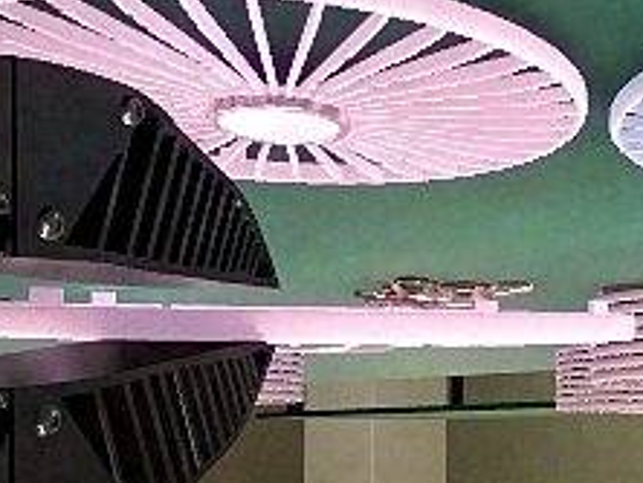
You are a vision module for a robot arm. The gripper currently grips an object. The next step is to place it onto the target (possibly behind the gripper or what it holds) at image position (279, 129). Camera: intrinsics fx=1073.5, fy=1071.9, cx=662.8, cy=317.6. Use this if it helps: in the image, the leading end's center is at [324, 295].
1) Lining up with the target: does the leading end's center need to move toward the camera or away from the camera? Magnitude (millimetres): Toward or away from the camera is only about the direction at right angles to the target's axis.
Can't tell exactly from this view: probably between 1 mm away and 12 mm away. A closer look or another angle would help.
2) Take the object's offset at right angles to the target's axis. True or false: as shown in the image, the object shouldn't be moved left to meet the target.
False
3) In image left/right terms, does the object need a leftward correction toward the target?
Yes
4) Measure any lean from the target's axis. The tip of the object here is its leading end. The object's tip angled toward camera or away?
toward
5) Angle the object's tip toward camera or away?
away
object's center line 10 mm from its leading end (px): [323, 339]
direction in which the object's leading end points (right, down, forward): [0.02, -1.00, -0.01]
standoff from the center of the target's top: 39 mm
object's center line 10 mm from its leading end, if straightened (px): [323, 339]
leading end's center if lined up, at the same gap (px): [275, 296]
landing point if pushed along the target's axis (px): [327, 128]
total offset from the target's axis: 11 mm
